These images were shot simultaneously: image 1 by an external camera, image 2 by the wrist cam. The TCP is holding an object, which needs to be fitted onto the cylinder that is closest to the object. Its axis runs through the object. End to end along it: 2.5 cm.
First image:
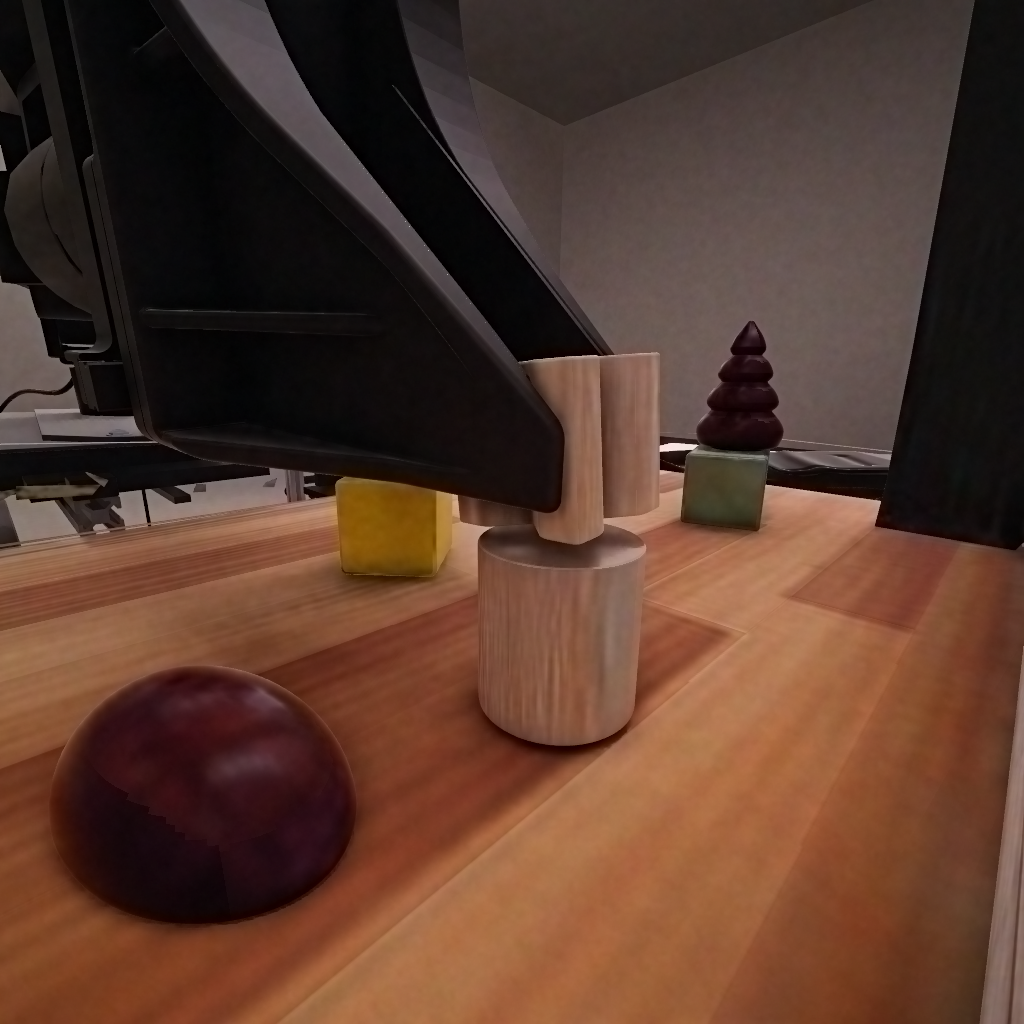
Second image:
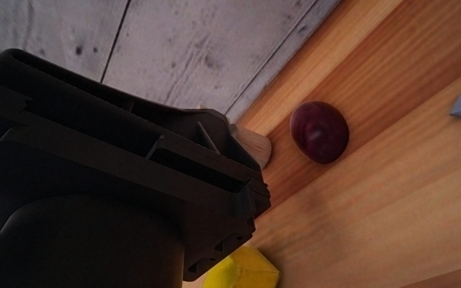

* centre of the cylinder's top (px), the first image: (560, 539)
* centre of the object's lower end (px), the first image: (560, 514)
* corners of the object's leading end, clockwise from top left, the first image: (456, 522), (547, 492), (662, 506), (578, 546)
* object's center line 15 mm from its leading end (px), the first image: (555, 424)
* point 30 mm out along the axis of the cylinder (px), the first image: (567, 354)
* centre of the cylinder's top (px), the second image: (226, 141)
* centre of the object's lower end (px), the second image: (221, 140)
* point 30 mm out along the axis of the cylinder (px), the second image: (189, 126)
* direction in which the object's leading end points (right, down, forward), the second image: [0.79, 0.32, 0.52]
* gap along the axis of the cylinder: 4.2 mm
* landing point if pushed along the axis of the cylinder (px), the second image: (226, 142)
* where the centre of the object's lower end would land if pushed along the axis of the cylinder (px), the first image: (559, 538)
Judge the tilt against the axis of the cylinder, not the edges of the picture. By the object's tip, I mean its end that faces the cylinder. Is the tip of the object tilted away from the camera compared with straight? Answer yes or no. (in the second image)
yes
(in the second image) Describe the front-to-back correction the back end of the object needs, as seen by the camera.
Leaning away from the camera
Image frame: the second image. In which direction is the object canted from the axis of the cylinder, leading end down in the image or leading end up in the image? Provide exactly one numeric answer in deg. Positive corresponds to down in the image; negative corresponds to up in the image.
1
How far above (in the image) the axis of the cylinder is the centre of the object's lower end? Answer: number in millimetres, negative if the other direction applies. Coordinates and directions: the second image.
-0.4
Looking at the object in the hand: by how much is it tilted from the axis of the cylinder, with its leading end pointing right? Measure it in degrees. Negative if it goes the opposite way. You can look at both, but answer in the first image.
4
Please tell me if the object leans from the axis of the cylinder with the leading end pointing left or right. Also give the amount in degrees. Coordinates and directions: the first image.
4 degrees right
